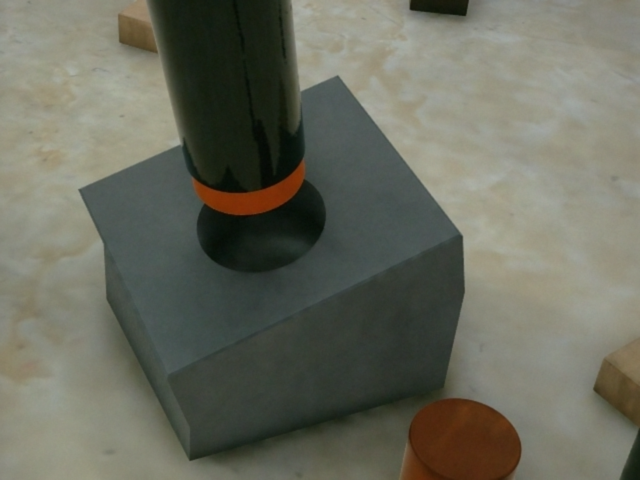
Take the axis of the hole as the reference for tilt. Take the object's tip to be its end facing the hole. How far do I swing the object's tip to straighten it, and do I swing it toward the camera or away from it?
4°, away from the camera
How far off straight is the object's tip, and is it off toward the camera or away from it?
4°, toward the camera
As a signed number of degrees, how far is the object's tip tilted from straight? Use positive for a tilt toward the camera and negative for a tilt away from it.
+4°
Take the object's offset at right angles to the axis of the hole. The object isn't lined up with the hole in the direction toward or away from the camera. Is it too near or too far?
Too far
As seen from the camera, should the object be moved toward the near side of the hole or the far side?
near
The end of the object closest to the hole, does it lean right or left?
It leans left.
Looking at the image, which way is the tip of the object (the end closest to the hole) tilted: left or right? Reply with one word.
left
